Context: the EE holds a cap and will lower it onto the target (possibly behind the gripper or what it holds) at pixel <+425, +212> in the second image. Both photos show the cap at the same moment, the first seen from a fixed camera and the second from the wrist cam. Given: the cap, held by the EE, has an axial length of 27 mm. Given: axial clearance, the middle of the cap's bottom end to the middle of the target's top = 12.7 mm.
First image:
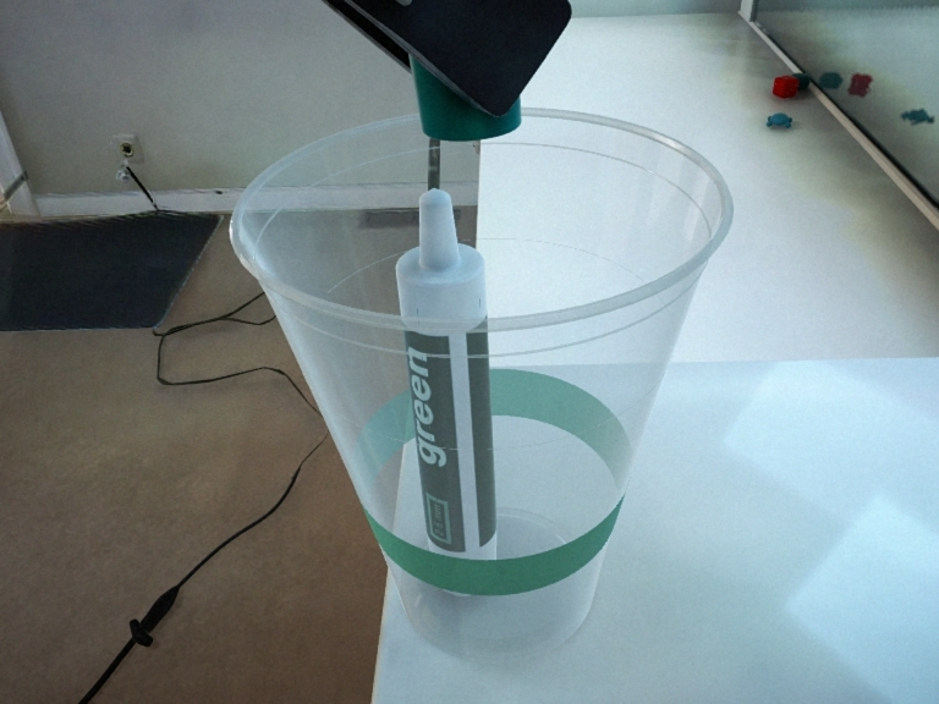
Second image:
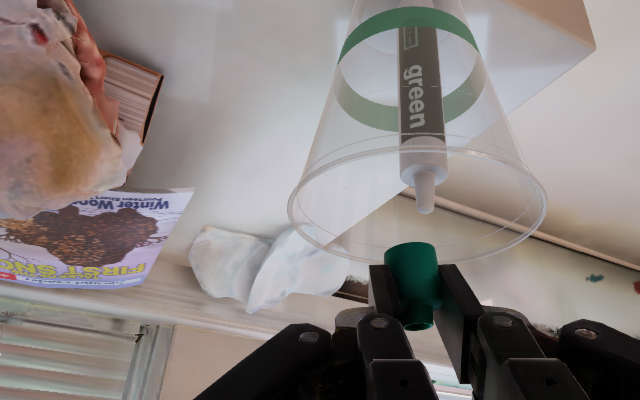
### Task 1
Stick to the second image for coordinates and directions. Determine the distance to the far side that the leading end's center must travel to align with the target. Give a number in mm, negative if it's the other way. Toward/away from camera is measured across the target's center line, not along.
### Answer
-5.0
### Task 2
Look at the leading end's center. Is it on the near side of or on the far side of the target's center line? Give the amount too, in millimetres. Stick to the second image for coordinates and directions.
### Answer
far side, 5.0 mm
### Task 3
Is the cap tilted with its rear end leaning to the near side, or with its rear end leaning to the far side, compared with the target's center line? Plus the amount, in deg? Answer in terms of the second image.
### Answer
near side, 1°
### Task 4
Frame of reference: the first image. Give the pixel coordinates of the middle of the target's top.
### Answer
[434, 190]
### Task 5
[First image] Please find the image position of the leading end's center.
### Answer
[471, 128]
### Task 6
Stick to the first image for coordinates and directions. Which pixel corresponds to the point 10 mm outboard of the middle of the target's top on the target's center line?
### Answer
[430, 140]
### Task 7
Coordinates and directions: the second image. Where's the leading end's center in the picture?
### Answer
[409, 251]
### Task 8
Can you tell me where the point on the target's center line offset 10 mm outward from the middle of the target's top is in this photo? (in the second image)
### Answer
[426, 238]
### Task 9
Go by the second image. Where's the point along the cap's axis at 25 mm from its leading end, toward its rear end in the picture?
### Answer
[416, 320]
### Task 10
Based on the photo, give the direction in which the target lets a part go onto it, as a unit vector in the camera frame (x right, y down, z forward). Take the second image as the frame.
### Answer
[0.07, -0.87, 0.48]
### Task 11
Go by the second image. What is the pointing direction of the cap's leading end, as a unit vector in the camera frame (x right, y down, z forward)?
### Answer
[0.00, -0.86, 0.52]
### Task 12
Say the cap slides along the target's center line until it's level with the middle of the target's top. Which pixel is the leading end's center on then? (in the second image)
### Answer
[408, 219]
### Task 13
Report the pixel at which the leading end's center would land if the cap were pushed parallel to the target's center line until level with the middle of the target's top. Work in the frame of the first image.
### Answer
[475, 193]
